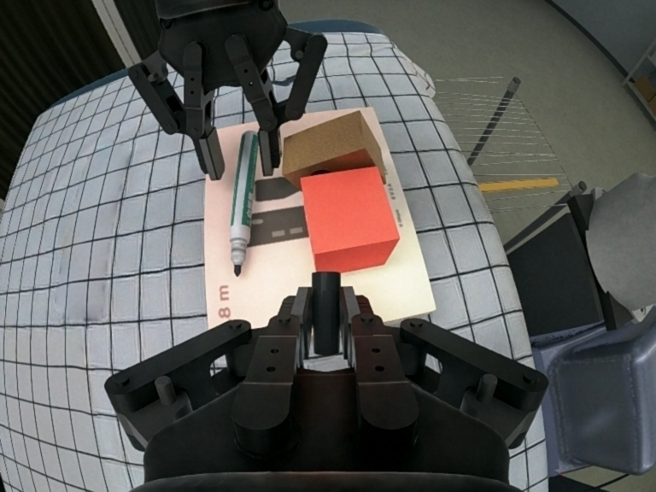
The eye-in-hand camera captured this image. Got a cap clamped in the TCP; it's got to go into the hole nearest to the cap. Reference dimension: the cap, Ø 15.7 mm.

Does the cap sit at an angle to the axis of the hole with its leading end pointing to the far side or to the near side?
near side

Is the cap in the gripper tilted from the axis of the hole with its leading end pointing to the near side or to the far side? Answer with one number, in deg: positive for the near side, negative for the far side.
9

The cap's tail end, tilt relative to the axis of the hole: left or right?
left

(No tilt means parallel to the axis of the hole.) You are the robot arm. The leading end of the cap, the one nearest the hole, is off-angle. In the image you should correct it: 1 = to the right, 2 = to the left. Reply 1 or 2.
2

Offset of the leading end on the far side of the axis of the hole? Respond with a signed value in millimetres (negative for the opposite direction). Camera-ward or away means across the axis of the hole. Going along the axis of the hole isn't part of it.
-9.7

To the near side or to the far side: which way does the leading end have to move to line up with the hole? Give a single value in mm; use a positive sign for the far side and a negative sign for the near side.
9.7

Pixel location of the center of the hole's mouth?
(322, 177)

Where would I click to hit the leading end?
(326, 273)

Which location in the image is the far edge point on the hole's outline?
(322, 184)

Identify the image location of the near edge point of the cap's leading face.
(326, 271)

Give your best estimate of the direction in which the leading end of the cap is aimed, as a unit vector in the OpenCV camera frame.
[-0.01, -0.98, 0.21]

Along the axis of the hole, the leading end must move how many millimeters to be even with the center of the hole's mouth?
67.9 mm

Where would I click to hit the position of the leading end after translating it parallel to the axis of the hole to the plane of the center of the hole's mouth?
(322, 168)

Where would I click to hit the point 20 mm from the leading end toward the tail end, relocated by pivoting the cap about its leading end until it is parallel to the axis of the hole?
(327, 309)
